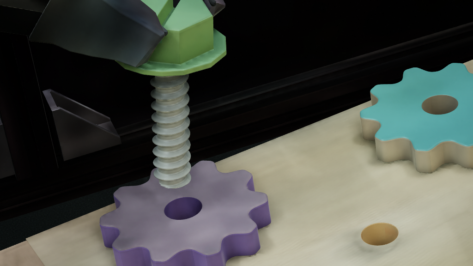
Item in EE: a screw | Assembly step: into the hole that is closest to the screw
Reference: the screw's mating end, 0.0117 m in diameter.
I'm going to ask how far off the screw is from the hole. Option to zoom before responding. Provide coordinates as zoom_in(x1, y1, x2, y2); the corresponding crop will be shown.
zoom_in(50, 30, 240, 220)
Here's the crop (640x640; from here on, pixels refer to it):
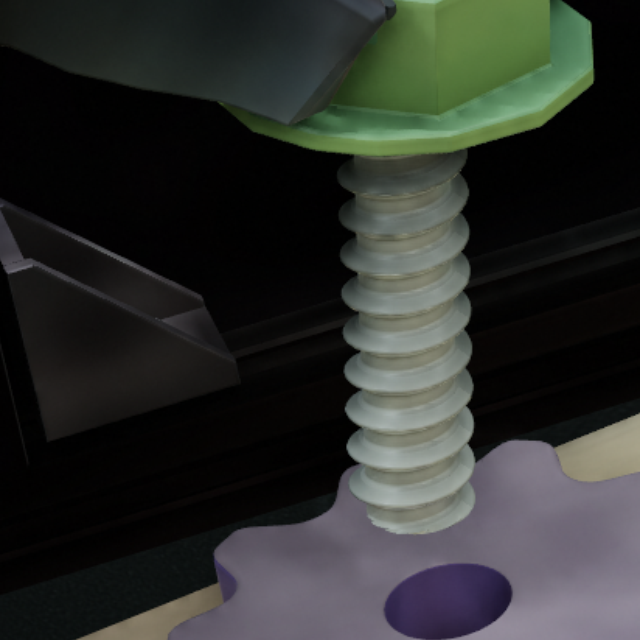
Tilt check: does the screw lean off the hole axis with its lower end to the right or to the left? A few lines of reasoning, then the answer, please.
Lower end at x=418, y=507
50 mm back along its center line: x=403, y=19
If it were straight, that would be at x=325, y=41
The difference has a component of 80.6 px to the right
At about 11.4 px/mm, that's 80.6 / 11.4 = 7.1 mm
Its top leans asin(7.1 / 50) = 8° that way, so its lower end points to the left
So: Left
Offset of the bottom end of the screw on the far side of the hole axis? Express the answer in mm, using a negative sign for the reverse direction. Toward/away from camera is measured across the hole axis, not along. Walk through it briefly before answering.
Lower end at x=418, y=507, hole at x=447, y=600
Gap along the axis ≈ 10.0 mm
Pushed straight in, it lands at x=435, y=594
Its miss has a component of 7.7 px further from the camera
Scale that way ≈ 6.16 px/mm
Offset = 7.7 / 6.16 = 1.2 mm
So: +1.2
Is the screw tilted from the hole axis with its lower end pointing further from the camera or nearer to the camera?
Nearer
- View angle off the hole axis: 55°
